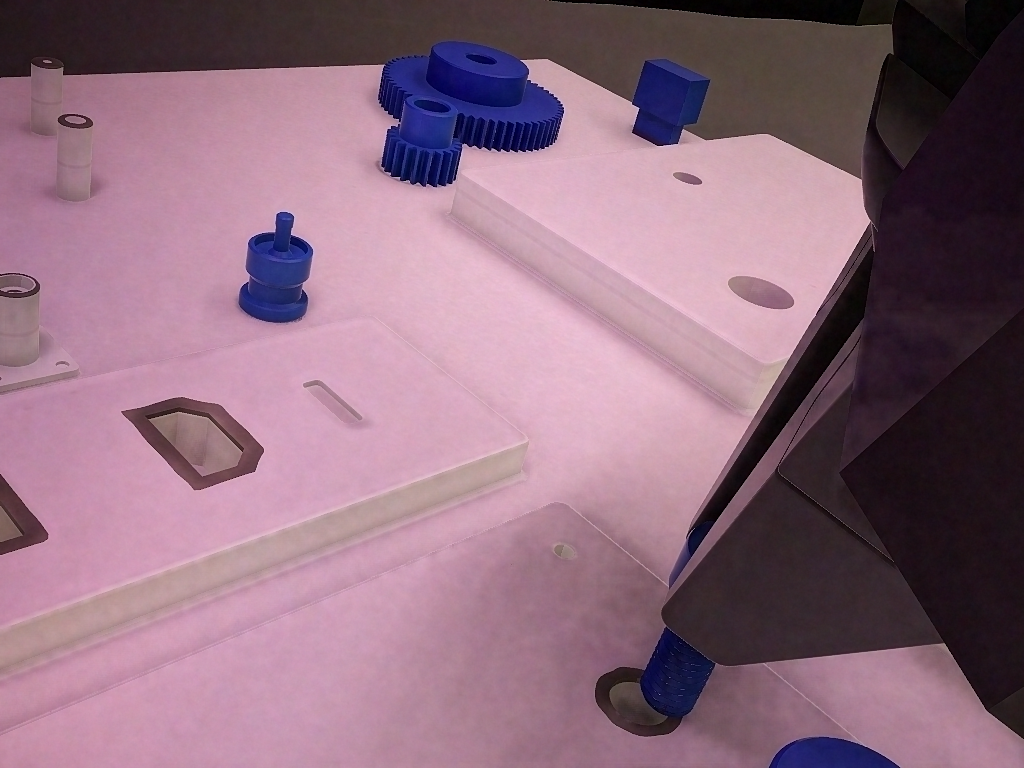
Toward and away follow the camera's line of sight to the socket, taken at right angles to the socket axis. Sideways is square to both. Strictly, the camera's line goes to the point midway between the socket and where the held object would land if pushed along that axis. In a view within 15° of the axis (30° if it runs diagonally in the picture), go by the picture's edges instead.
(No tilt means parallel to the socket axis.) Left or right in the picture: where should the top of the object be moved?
Left
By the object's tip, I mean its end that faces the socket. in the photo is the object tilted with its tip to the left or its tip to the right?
left
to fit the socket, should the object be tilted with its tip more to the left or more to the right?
right
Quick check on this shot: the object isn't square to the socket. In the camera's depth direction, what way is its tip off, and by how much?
Away from the camera, 6°
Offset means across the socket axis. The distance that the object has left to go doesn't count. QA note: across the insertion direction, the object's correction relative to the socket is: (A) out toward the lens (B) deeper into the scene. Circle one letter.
A
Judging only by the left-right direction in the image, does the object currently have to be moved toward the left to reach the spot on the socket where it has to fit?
Yes
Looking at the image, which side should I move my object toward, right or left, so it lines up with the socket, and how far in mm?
Left, 3.1 mm
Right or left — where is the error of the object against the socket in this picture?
Right
